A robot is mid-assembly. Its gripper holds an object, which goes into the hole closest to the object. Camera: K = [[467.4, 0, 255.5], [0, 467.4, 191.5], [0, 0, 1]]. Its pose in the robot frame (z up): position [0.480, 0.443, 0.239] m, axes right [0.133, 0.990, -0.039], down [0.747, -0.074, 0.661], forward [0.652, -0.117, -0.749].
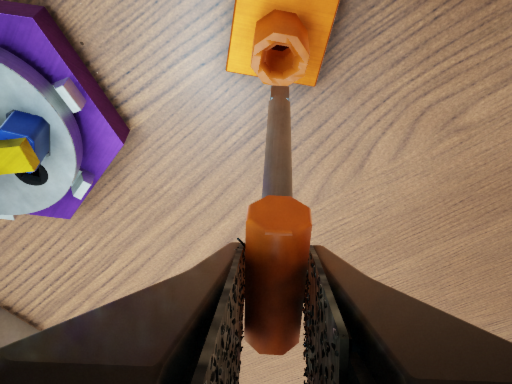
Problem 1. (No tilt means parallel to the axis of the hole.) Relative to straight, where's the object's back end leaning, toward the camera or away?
It's leaning toward the camera.
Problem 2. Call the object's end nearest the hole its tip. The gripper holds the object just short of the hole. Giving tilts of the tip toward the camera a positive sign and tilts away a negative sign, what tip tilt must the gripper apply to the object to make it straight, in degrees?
+8°
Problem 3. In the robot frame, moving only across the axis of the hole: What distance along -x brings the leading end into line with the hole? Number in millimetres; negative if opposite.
7.1
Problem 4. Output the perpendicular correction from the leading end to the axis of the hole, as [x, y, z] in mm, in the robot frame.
[-7.1, 0.8, 0.0]
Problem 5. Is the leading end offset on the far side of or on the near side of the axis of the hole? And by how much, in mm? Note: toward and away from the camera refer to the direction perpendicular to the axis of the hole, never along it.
far side, 7.2 mm
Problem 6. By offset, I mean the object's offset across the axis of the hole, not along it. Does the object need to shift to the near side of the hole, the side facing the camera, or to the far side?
near
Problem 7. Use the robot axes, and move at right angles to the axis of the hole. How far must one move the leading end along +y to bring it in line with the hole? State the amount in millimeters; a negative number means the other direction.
0.8
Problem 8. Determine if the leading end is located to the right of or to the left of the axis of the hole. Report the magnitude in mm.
0.0 mm
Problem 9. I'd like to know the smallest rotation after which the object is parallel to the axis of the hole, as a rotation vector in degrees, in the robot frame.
[0, 8, 0]
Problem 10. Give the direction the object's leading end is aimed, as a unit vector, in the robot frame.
[0.13, -0.01, -0.99]
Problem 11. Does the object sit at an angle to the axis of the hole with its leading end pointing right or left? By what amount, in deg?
0°
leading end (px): [279, 92]
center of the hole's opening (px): [279, 61]
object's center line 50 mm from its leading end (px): [278, 144]
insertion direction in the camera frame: [0.04, -0.66, 0.75]
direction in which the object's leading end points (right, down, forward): [0.05, -0.56, 0.83]
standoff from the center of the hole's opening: 15.8 mm
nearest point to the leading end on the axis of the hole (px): [279, 77]
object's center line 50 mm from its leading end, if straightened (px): [279, 160]
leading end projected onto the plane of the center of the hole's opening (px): [279, 75]
